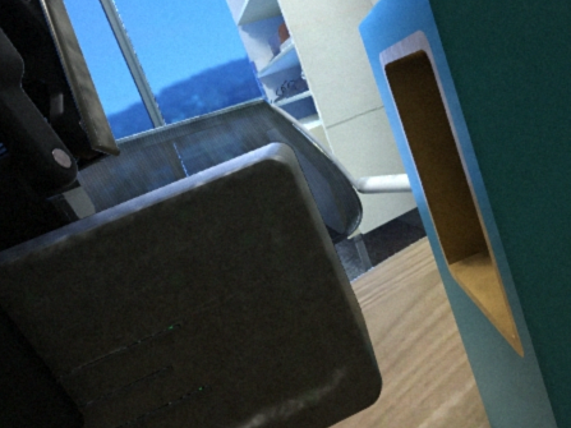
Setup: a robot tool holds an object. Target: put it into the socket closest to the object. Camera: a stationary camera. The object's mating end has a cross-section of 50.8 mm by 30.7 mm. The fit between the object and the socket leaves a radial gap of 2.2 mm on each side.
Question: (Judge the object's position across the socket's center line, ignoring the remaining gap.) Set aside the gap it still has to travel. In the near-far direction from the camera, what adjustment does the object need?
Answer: Move it nearer the camera.
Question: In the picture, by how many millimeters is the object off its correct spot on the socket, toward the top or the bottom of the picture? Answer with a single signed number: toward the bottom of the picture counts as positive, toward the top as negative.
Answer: +5.0 mm
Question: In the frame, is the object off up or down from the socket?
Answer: down
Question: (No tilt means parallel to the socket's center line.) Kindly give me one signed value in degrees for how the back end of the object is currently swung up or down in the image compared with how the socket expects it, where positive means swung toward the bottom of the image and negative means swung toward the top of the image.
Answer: +2°
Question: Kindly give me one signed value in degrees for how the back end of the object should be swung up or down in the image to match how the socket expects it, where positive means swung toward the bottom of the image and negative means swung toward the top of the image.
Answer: -2°
